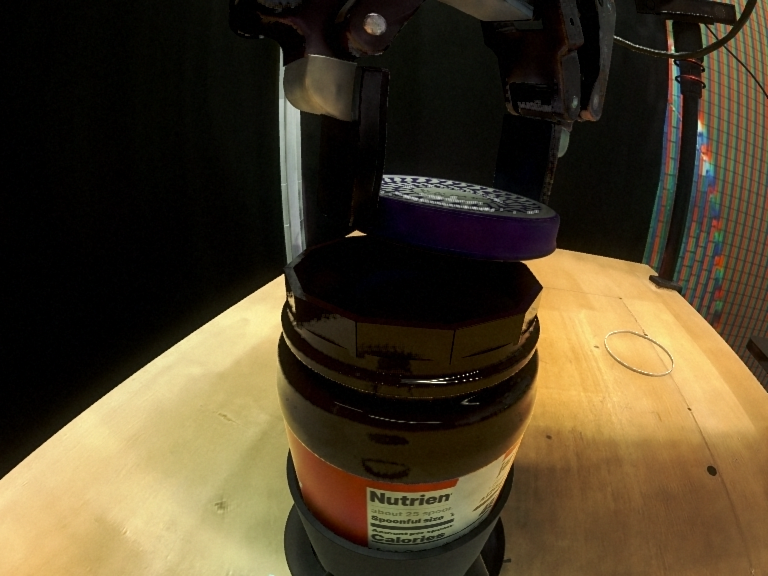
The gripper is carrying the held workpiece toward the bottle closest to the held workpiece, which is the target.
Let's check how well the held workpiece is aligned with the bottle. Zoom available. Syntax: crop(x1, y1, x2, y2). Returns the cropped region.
crop(210, 40, 620, 450)
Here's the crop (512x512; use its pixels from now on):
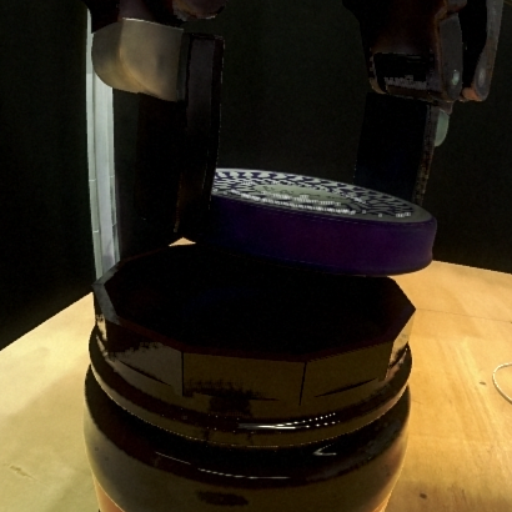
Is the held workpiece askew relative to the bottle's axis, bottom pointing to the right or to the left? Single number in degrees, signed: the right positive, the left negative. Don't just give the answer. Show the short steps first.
Bottom at (297, 226)
10 mm back along its center line: (303, 187)
If it were straight, that would be at (300, 186)
The difference has a component of 3.1 px to the right
At about 4.16 px/mm, that's 3.1 / 4.16 = 0.7 mm
Its upper end leans asin(0.7 / 10) = 4° that way, so its bottom points to the left
Answer: -4
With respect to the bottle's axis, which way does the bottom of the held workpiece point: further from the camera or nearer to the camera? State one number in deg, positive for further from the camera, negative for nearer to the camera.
1
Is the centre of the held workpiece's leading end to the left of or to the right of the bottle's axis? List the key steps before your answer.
Bottom at (297, 226), bottle at (254, 280)
Gap along the axis ≈ 5.1 mm
Pushed straight on, it lands at (295, 246)
Its miss has a component of 37.6 px to the right
Scale that way ≈ 4.58 px/mm
Offset = 37.6 / 4.58 = 8.2 mm
Answer: Right
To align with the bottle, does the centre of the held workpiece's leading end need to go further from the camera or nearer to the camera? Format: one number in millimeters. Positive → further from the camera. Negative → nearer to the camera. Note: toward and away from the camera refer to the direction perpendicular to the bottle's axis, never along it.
-27.7
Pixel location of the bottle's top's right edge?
(410, 294)
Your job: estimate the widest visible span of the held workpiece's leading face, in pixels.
276
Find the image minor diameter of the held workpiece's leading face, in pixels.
66
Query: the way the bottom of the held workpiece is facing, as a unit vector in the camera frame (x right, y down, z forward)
[-0.10, 0.90, 0.43]
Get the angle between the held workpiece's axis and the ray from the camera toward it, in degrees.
77
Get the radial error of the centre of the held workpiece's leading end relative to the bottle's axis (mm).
28.9
